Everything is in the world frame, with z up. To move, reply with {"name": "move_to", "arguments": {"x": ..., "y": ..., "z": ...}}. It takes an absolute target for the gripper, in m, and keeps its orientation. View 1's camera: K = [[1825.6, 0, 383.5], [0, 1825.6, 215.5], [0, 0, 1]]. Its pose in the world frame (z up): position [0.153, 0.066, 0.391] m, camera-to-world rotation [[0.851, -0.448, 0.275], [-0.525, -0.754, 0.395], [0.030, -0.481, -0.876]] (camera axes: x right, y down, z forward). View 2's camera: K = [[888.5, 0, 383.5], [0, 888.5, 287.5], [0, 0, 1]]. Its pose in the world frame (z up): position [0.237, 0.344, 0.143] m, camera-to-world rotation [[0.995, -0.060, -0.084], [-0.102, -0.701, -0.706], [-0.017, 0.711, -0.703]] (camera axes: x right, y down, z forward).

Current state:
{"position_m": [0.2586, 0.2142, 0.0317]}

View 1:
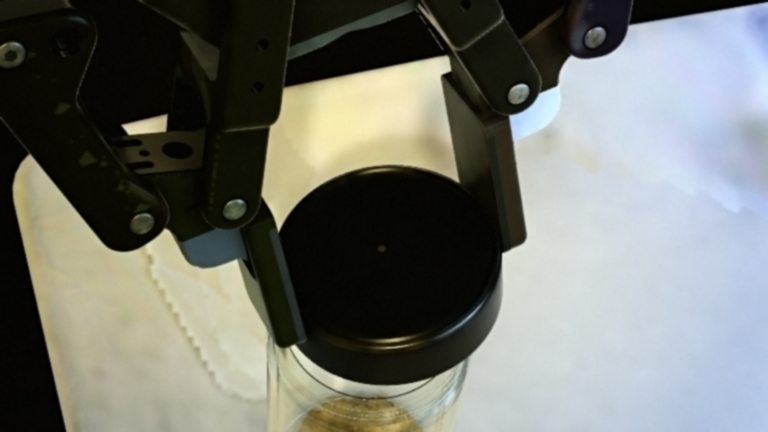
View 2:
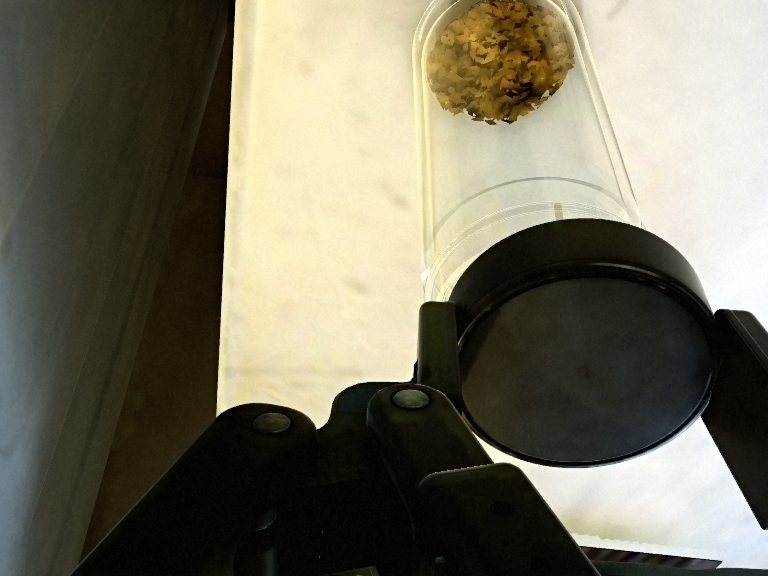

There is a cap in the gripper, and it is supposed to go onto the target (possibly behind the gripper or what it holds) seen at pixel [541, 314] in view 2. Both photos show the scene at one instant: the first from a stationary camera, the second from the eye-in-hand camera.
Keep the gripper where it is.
{"name": "move_to", "arguments": {"x": 0.2586, "y": 0.2142, "z": 0.0317}}
